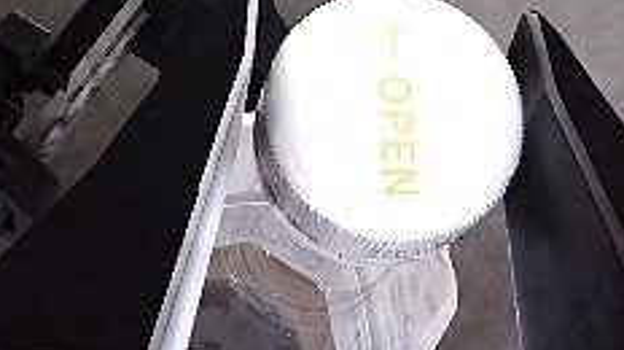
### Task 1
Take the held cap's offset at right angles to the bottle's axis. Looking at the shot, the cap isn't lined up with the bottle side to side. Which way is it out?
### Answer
Left
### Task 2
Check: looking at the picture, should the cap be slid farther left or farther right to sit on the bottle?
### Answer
Farther right
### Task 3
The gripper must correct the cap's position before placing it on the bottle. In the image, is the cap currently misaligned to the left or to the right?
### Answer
To the left
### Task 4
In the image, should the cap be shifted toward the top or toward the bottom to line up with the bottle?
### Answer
Toward the top
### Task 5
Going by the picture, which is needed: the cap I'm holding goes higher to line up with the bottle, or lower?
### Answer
higher
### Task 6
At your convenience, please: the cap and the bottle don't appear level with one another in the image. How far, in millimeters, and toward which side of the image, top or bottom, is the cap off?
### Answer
Toward the bottom, 1 mm
